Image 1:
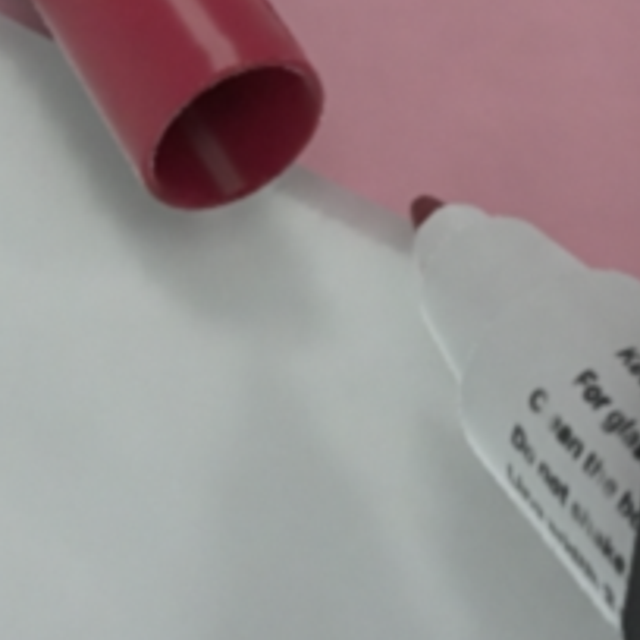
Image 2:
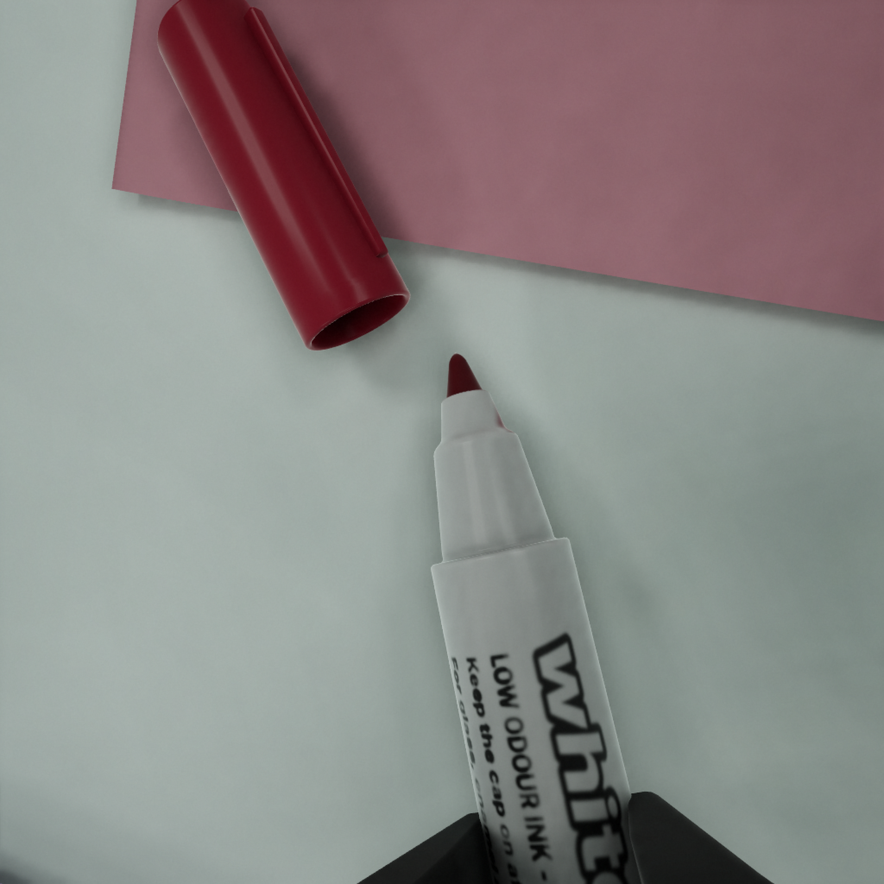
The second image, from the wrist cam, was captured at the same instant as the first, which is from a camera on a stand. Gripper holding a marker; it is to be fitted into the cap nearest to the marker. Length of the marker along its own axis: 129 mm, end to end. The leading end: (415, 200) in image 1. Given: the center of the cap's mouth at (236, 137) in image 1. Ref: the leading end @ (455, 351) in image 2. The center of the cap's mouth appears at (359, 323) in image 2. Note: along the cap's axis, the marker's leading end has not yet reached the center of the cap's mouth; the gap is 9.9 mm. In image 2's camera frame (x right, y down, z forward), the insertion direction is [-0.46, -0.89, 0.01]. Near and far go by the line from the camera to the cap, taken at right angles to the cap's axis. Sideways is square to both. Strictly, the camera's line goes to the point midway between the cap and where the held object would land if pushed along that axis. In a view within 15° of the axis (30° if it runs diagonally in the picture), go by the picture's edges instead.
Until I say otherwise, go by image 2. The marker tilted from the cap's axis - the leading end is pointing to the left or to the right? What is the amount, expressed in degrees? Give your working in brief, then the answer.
Leading end at (455, 351)
50 mm back along its center line: (548, 780)
If it were straight, that would be at (641, 707)
The difference has a component of 113.4 px to the left
At about 8.58 px/mm, that's 113.4 / 8.58 = 13.2 mm
Its rear end leans asin(13.2 / 50) = 15° that way, so its leading end points to the right
Answer: 15 degrees right

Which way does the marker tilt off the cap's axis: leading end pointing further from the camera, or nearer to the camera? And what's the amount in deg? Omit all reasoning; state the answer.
12 degrees further

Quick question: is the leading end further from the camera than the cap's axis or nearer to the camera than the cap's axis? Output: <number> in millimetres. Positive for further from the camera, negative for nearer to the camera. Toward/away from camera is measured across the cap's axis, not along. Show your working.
Image 2: leading end at (455, 351), cap at (359, 323)
Image 1: leading end at (415, 200), cap at (236, 137)
Let g be the gap along the axis, d the offset away from image 2's camera, and s the offset to the right in image 2
s ≈ 9.2 mm
In image 2 it looks 8.4 mm out along the axis: 0.97 g + 0.24 d - 0.01 s = 8.4
In image 1 it looks 8.5 mm across the axis (right is positive): -0.88 d + 0.48 s = 8.5
Solving: g = 9.9 mm, d = -4.6 mm
Answer: -4.6

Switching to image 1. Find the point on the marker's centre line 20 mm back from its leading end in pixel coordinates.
(533, 334)

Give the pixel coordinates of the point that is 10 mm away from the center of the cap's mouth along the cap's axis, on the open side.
(298, 228)

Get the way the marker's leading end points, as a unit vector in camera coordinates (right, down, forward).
[-0.36, -0.41, 0.84]

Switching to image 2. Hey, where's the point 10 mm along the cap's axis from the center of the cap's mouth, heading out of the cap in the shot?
(394, 389)

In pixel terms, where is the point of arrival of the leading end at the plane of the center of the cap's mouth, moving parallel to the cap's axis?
(418, 281)

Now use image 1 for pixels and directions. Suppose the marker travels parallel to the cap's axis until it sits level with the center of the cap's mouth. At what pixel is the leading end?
(352, 111)
